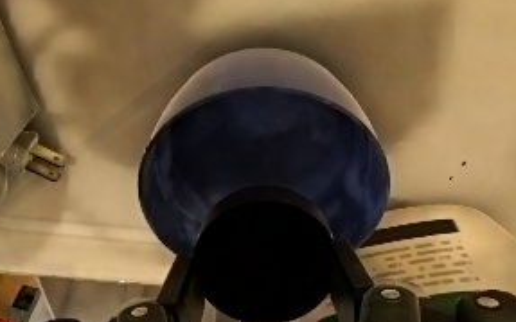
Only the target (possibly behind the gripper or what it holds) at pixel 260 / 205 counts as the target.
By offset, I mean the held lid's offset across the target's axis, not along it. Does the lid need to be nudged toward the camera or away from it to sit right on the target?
Away from it
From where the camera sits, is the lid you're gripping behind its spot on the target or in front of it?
In front
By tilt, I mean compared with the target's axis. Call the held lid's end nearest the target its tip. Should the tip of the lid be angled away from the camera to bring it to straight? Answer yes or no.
no
